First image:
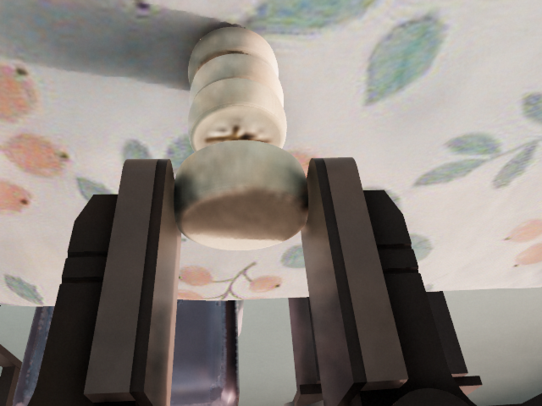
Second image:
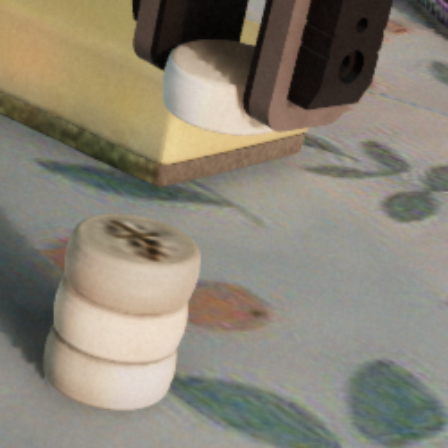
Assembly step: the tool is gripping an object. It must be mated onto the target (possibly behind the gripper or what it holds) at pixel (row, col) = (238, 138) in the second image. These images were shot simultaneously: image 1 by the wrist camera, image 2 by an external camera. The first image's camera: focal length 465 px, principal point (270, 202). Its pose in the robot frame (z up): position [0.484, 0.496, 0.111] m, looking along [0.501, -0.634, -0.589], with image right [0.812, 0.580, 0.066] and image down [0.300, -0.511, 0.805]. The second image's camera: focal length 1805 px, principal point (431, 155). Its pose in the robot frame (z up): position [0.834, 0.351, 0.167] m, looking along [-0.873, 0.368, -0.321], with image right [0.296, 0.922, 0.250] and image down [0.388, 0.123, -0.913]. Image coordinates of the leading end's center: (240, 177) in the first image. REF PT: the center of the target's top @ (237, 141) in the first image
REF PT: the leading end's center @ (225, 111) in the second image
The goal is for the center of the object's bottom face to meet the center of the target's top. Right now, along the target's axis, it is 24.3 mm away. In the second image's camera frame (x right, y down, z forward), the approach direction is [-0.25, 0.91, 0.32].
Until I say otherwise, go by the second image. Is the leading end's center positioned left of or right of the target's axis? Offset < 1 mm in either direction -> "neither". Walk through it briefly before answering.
Leading end at (225, 111), target at (138, 238)
Gap along the axis ≈ 24.3 mm
Pushed straight on, it lands at (198, 227)
Its miss has a component of 56.5 px right
Scale that way ≈ 5.32 px/mm
Offset = 56.5 / 5.32 = 10.6 mm
Answer: right
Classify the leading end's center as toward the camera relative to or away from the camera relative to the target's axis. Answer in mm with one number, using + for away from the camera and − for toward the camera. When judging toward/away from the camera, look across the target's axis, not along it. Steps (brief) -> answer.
The second image: leading end at (225, 111), target at (138, 238)
The first image: leading end at (240, 177), target at (237, 141)
Let g be the gap along the axis, d the offset away from the second image's camera, and s the offset to the right in the second image
s ≈ 10.6 mm
In the second image it looks 26.9 mm out along the axis: 0.92 g + 0.4 d - 0.01 s = 26.9
In the first image it looks 6.7 mm out along the axis: 0.72 g - 0.52 d - 0.46 s = 6.7
Solving: g = 24.4 mm, d = 11.5 mm
Answer: 11.5
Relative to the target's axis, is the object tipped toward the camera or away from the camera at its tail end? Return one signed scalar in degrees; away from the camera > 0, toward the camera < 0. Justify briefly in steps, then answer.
Leading end at (225, 111)
10 mm back along its center line: (233, 62)
If it were straight, that would be at (236, 61)
The difference has a component of 1.2 px toward the camera
At about 1.6 px/mm, that's 1.2 / 1.6 = 0.7 mm
Its tail end leans asin(0.7 / 10) = 4° that way, so its leading end points away from the camera
Answer: -4
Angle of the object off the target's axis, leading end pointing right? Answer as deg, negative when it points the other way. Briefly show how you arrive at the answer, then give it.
Leading end at (225, 111)
10 mm back along its center line: (233, 62)
If it were straight, that would be at (236, 61)
The difference has a component of 3.3 px left
At about 5.39 px/mm, that's 3.3 / 5.39 = 0.6 mm
Its tail end leans asin(0.6 / 10) = 3° that way, so its leading end points right
Answer: 3
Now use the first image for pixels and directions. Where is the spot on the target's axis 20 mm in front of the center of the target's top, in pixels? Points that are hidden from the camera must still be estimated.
(240, 207)
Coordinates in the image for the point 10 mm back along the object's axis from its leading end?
(242, 223)
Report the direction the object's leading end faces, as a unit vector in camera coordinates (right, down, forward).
[-0.06, -0.86, 0.51]
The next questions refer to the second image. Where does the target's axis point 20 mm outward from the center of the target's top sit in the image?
(159, 140)
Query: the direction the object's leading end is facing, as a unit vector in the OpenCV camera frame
[-0.19, 0.90, 0.40]
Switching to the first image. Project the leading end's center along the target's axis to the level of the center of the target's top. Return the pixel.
(237, 91)
